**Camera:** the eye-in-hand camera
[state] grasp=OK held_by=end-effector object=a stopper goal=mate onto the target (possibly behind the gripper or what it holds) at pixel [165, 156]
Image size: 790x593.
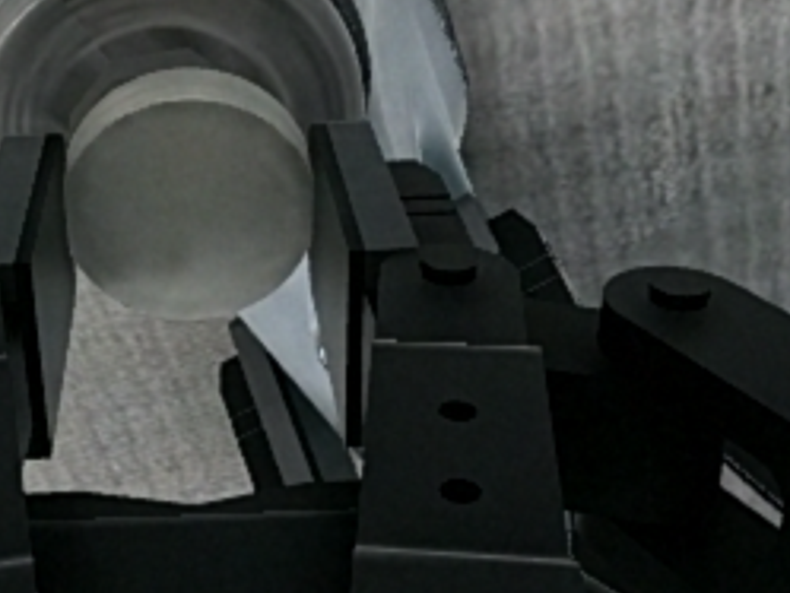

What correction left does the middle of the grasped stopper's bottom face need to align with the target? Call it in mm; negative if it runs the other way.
+3

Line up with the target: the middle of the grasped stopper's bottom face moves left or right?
Left

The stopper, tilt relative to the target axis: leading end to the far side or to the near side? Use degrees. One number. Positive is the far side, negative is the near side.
+3

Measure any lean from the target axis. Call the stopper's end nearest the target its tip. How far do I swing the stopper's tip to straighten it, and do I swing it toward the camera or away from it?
3°, toward the camera

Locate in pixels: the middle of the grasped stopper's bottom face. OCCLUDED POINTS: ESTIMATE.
[188, 182]

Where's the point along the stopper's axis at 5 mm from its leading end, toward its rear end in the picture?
[188, 203]

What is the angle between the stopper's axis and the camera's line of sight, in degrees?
29°

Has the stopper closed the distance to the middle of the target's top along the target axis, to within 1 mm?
No

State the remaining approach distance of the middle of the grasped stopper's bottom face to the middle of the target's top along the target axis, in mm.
7 mm

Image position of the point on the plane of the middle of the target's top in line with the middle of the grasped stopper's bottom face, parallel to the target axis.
[186, 152]

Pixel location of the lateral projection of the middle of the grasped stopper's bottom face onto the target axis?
[166, 186]
